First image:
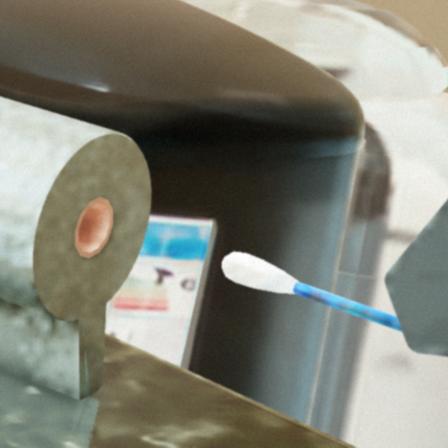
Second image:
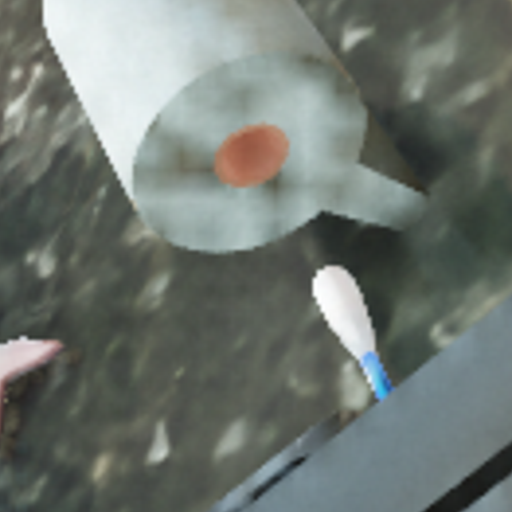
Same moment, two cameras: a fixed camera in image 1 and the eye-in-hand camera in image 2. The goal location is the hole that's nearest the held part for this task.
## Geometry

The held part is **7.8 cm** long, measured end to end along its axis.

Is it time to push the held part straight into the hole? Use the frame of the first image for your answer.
No. Swing the held part's tail end 4° further from the camera, pivoting on its leading end. Move the held part 1.7 mm toward the bottom of the picture. Then slide it straight in.
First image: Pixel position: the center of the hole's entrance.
[94, 227]
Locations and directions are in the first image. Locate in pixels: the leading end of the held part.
[224, 262]
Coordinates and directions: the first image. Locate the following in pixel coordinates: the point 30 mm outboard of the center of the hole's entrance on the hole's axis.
[221, 270]
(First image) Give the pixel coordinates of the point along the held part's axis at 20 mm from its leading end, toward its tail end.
[312, 293]
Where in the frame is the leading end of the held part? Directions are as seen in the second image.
[326, 272]
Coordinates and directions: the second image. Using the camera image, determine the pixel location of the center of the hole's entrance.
[251, 155]
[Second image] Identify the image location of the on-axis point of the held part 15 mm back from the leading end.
[364, 349]
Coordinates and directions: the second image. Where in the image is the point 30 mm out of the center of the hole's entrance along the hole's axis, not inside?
[328, 282]
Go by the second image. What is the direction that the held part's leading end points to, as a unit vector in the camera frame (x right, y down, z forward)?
[-0.39, -0.63, 0.67]
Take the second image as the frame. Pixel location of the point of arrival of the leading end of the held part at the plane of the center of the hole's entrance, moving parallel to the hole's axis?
[250, 147]
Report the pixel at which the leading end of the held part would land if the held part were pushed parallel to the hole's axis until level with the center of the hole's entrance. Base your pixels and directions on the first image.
[98, 219]
